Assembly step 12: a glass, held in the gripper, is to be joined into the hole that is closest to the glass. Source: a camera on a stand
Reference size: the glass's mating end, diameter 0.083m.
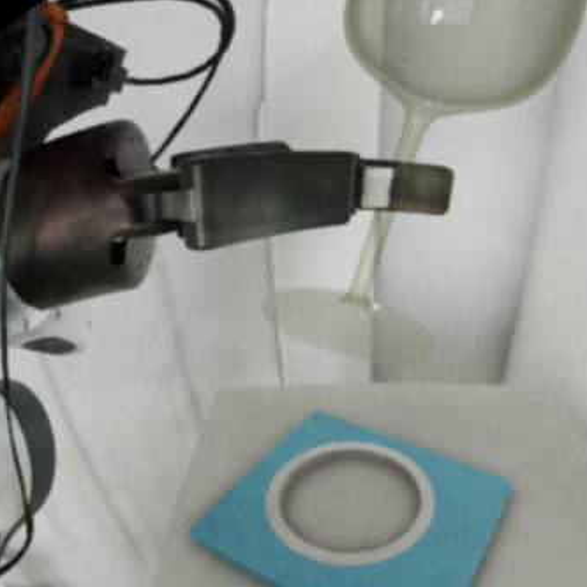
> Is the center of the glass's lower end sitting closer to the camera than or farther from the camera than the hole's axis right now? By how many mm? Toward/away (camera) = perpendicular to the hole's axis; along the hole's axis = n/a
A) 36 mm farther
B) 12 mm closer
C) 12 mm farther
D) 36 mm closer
C
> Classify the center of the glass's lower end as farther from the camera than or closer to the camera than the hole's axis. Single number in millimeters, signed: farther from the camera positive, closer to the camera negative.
12
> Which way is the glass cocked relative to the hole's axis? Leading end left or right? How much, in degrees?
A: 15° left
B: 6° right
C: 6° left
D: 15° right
A
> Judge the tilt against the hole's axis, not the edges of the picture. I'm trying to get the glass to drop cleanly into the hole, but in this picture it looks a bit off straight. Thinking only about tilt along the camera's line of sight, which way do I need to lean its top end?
Toward the camera
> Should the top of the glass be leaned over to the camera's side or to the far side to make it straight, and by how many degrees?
To the camera's side, 2 degrees.
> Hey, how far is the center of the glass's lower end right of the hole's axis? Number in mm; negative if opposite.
1
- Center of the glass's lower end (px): (350, 322)
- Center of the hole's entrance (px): (350, 495)
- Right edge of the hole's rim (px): (420, 493)
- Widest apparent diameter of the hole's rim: 142 px
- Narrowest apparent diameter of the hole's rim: 104 px
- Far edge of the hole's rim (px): (349, 449)
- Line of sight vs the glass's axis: 70°
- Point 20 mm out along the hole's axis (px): (349, 470)
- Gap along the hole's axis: 105 mm
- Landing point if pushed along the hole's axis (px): (350, 481)
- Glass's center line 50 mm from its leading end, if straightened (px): (352, 218)
